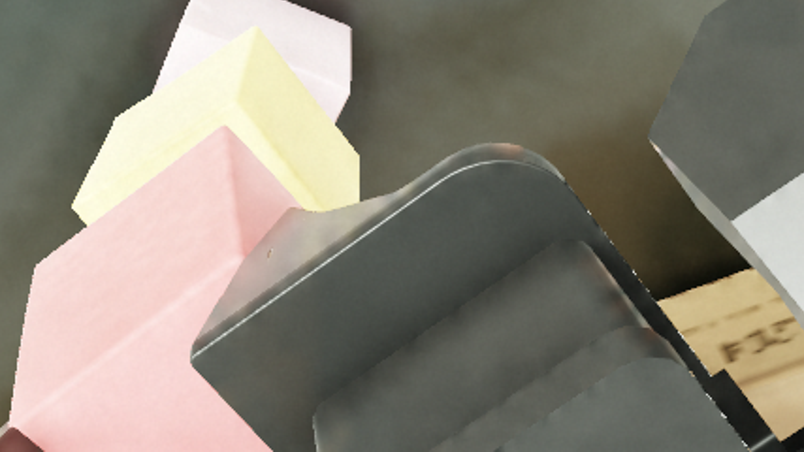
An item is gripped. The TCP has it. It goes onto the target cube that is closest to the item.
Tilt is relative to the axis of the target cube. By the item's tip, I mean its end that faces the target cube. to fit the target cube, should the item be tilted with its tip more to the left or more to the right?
right
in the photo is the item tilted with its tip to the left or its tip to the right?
left
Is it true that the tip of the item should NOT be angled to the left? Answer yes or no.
yes
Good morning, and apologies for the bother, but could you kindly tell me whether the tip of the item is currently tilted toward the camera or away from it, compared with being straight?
Away
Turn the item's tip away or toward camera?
toward
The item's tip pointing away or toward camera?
away
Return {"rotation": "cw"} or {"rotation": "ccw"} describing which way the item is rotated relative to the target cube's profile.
{"rotation": "ccw"}
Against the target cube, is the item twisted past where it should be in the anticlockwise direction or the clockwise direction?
anticlockwise
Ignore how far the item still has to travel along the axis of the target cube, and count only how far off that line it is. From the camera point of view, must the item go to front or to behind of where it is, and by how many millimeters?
To behind, 5.3 mm
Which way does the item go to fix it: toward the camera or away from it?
Away from the camera, 5.3 mm.
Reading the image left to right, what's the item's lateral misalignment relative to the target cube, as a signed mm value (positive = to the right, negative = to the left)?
+0.6 mm
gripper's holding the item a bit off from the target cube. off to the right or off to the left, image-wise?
to the right
